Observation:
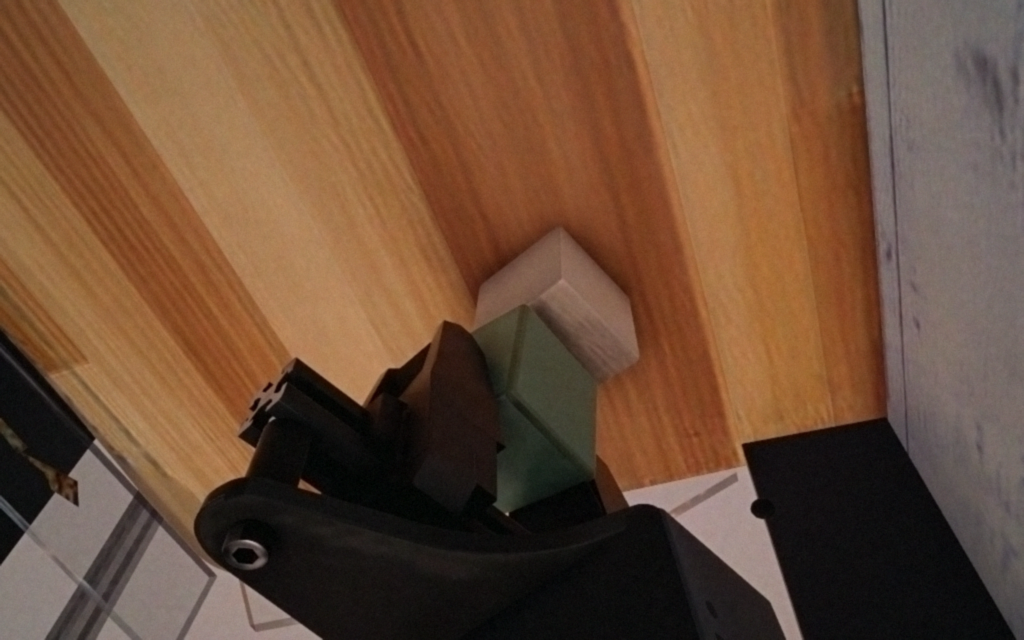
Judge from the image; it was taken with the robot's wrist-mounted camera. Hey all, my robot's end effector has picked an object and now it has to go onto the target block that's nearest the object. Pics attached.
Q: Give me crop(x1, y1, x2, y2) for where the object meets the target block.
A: crop(280, 110, 760, 590)
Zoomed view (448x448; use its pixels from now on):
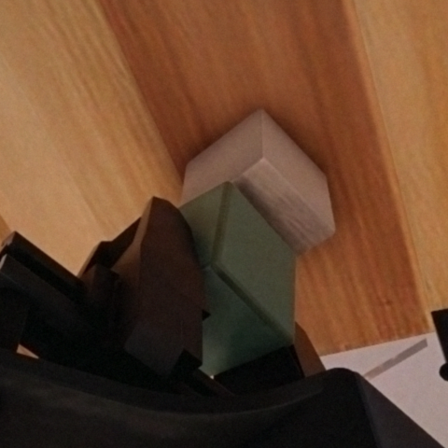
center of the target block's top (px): (257, 227)
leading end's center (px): (216, 241)
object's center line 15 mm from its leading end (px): (209, 285)
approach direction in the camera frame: [0.04, -0.56, 0.83]
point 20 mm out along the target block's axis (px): (258, 278)
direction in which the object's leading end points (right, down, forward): [0.11, -0.62, 0.78]
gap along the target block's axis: 9 mm
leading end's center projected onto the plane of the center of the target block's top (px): (217, 221)
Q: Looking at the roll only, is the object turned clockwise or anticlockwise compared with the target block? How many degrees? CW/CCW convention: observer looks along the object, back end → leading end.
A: 5° clockwise
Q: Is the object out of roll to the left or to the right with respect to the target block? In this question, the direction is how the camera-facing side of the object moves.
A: right
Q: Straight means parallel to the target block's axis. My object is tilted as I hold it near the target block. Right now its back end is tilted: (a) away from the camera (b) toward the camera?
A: a
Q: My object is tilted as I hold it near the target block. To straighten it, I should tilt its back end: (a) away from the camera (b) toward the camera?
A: b
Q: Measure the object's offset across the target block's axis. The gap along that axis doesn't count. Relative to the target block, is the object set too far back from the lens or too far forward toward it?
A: Too far forward toward the lens, 2 mm.
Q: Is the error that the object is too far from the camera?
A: No
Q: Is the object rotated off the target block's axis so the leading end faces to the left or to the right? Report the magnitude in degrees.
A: 4° right
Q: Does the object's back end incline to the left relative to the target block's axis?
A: yes
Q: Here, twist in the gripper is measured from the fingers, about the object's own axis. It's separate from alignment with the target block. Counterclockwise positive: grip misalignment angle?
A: -5°
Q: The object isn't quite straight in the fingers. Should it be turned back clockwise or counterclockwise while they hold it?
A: It should be turned back counterclockwise, 5 degrees.
